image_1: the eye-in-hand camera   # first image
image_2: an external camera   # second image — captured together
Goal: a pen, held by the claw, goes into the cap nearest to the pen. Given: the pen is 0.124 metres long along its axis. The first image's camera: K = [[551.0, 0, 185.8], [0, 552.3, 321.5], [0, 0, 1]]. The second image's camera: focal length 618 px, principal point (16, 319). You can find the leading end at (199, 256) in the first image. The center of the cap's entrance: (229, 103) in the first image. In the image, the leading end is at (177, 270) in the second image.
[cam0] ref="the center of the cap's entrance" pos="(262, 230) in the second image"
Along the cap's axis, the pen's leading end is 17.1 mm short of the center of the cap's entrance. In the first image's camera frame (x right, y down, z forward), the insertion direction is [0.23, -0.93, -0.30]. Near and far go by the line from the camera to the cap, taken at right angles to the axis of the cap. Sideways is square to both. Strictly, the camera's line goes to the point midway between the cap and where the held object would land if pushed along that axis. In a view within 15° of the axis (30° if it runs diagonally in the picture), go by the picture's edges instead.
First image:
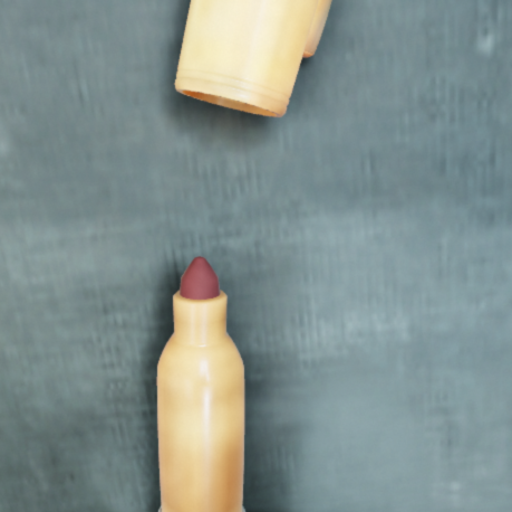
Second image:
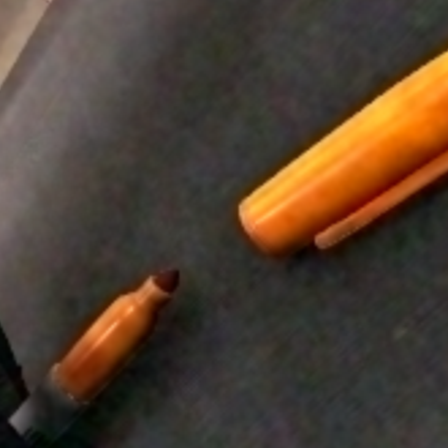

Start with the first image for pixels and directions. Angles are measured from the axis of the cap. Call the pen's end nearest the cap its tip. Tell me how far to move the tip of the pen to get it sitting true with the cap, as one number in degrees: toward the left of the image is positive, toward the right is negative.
-14°
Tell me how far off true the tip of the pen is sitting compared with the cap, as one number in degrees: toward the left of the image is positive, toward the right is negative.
14°
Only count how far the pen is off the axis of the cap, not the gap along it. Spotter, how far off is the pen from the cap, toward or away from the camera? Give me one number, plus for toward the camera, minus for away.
+5 mm
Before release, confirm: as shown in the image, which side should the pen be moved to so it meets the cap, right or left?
Left
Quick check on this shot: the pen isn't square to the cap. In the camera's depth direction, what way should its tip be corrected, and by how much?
Away from the camera, 4°
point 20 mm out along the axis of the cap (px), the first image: (188, 269)
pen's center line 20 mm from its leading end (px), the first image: (200, 407)
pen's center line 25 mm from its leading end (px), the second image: (104, 349)
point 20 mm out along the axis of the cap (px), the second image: (184, 284)
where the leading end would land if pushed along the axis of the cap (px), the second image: (245, 220)
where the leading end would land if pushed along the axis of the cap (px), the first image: (238, 101)
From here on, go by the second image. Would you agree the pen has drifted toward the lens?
Yes
